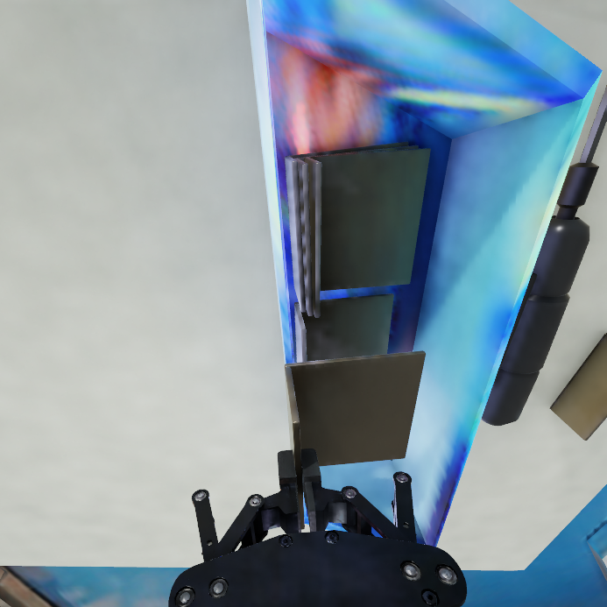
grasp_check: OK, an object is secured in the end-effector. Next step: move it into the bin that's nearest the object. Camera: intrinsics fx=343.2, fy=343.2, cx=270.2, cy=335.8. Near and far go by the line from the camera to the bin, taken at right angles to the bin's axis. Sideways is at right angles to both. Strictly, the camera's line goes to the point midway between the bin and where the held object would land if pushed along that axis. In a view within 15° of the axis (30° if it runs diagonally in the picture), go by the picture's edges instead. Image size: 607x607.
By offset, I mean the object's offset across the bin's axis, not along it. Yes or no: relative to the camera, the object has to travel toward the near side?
Yes
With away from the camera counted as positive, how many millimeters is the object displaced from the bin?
7.4 mm
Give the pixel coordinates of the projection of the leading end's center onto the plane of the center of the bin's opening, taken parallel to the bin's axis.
(349, 410)
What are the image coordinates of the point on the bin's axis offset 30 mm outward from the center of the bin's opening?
(422, 420)
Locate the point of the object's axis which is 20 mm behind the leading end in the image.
(360, 442)
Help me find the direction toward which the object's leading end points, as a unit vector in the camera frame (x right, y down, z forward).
[-0.05, -0.53, 0.84]
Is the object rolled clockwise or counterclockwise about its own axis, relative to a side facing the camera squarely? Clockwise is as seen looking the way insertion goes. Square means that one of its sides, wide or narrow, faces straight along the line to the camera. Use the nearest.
Clockwise
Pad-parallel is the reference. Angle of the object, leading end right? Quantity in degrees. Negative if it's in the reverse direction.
-0.2
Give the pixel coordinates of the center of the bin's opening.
(398, 380)
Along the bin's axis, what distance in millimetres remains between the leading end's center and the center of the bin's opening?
2.8 mm
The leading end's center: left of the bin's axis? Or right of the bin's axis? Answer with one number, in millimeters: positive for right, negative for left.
-31.1
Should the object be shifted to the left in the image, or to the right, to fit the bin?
It should be shifted to the right.
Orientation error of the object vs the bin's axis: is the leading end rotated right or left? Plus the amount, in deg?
0.8° right
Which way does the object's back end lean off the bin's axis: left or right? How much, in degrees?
0.8° left
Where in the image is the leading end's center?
(350, 414)
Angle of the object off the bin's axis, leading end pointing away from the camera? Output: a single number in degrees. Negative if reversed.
-1.4
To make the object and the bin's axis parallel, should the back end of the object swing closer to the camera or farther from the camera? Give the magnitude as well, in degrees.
1.4° closer
